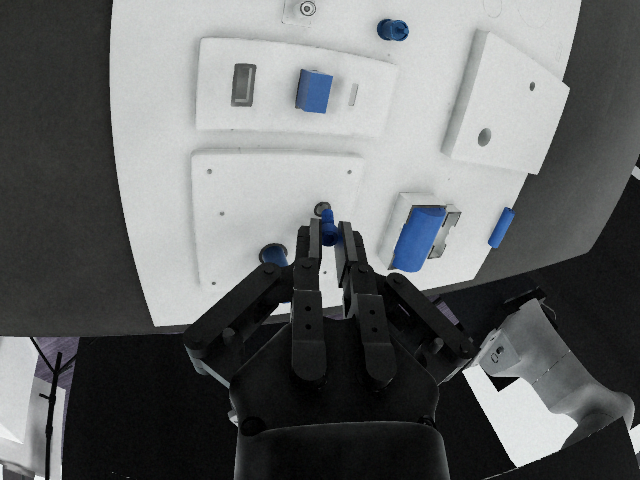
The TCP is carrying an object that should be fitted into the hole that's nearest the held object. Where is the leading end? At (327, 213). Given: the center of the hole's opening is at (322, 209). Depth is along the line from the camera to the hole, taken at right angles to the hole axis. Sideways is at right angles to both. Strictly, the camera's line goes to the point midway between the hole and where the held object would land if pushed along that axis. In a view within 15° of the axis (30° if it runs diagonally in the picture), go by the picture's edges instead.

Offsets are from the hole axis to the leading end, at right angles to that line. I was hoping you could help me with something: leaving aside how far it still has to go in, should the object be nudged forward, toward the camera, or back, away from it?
forward
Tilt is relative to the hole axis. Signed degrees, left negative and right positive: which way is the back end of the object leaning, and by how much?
-17°
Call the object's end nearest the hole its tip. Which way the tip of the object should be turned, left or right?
It should be turned to the left.
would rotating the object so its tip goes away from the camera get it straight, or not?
no
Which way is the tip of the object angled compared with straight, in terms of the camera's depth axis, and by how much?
Away from the camera, 10°
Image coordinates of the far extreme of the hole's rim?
(325, 213)
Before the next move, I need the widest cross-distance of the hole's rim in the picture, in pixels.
13
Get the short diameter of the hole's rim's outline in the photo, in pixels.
10
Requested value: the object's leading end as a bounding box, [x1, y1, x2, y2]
[321, 208, 333, 218]
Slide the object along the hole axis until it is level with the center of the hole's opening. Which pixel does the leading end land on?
(325, 209)
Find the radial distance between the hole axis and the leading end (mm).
2.1
